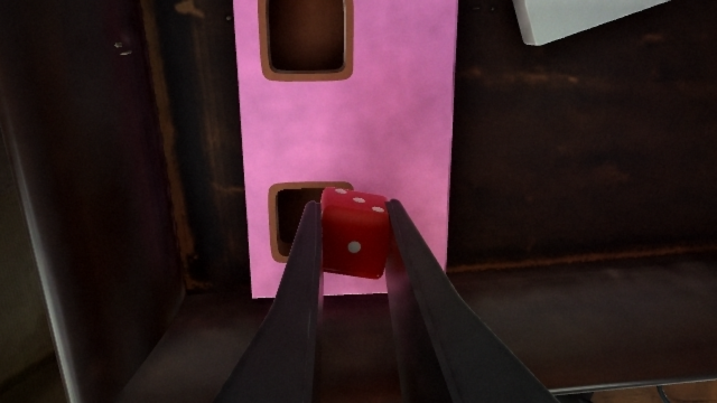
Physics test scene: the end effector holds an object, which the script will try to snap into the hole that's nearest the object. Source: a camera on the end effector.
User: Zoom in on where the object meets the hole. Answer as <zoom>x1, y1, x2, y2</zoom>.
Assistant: <zoom>200, 80, 410, 290</zoom>
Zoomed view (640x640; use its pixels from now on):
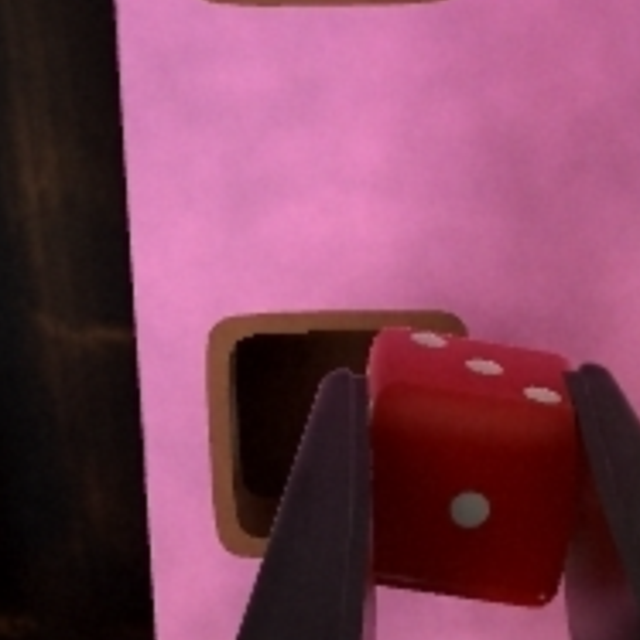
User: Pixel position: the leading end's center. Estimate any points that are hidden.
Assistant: (457, 423)
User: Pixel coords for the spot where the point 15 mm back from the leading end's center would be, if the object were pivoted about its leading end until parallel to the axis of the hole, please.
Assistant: (472, 498)
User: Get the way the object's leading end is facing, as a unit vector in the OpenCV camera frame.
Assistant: [-0.07, -0.35, 0.93]
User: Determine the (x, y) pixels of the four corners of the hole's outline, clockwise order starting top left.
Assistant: (225, 334), (449, 328), (451, 534), (235, 541)
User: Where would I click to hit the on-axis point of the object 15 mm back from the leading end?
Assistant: (470, 509)
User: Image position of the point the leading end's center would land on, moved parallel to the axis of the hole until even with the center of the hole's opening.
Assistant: (448, 382)
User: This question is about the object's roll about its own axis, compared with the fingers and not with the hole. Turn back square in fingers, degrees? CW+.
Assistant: -12°
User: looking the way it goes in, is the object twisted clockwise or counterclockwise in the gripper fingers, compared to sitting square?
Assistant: clockwise
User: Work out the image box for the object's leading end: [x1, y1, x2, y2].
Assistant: [341, 316, 575, 525]
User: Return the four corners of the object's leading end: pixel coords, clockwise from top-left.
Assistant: (376, 316), (575, 349), (534, 525), (341, 496)
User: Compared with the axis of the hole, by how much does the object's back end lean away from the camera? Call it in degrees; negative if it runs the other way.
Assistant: 3
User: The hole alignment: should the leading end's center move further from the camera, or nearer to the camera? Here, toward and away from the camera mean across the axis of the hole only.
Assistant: Further
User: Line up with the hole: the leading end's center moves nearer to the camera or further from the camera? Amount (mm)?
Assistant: Further, 3.6 mm
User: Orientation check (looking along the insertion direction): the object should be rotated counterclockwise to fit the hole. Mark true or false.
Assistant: True
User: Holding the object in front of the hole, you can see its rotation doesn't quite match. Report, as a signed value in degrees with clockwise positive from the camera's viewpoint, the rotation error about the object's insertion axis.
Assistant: +11 degrees
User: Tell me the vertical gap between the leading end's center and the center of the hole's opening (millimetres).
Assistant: 10.0 mm
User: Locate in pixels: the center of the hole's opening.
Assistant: (341, 436)
